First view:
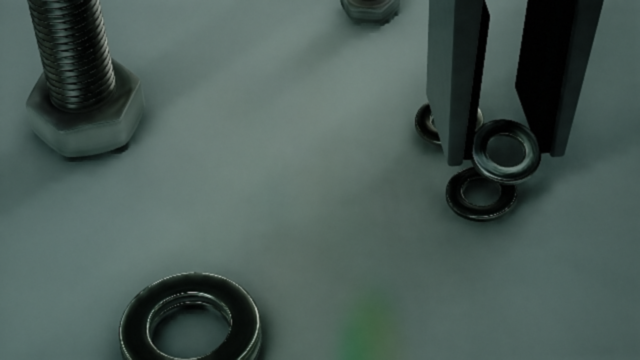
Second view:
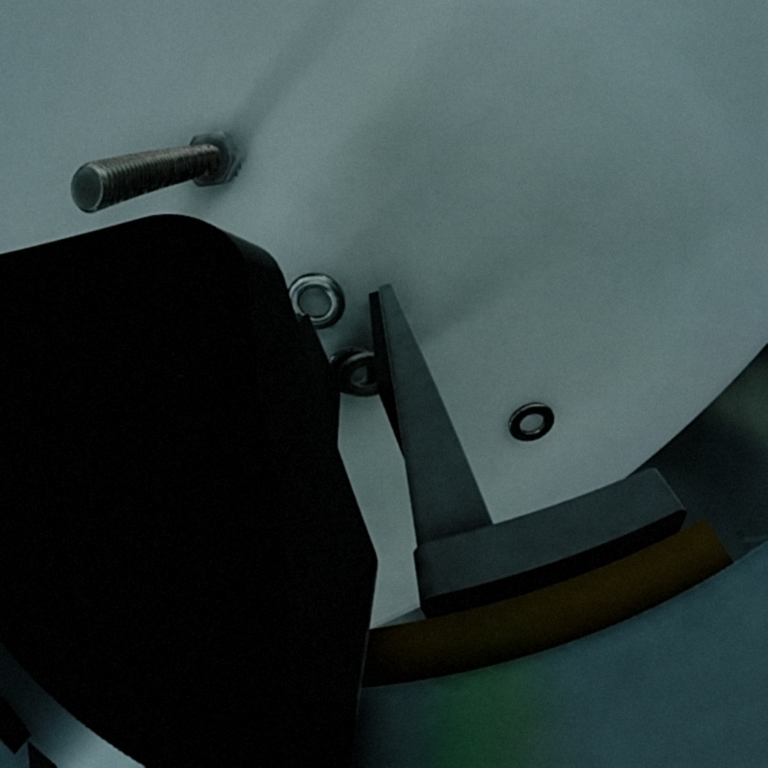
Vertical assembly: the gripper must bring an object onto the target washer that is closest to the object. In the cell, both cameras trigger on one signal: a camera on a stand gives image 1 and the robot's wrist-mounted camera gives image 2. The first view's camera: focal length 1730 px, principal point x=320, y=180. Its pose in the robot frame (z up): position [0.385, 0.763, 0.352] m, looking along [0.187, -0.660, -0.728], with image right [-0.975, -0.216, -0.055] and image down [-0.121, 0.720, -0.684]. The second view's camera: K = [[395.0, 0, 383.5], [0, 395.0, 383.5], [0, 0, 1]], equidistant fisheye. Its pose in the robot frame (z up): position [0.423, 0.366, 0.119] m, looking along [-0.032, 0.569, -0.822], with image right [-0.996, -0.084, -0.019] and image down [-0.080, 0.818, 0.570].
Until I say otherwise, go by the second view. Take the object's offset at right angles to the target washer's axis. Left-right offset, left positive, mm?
-4.8 mm
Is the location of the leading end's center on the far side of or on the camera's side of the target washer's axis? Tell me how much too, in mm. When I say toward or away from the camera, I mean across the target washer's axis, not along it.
6.6 mm to the camera's side
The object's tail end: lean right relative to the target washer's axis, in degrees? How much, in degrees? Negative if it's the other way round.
+11
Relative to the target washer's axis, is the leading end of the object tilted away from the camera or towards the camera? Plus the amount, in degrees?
12° towards
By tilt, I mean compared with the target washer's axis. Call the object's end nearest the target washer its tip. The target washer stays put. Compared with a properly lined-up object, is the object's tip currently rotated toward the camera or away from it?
The tip is rotated 12° toward the camera.
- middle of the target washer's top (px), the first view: x=481, y=190
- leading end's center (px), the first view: x=504, y=153
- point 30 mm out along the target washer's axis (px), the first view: x=483, y=112
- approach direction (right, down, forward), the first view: [0.05, 0.68, 0.73]
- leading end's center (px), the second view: x=366, y=373
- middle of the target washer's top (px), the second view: x=352, y=373
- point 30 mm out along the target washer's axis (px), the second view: x=343, y=429
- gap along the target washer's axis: 9.2 mm
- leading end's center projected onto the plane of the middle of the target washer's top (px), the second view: x=368, y=359
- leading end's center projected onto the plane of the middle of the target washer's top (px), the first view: x=503, y=176
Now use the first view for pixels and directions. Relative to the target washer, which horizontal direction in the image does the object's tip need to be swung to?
Right
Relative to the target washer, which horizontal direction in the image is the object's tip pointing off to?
Left
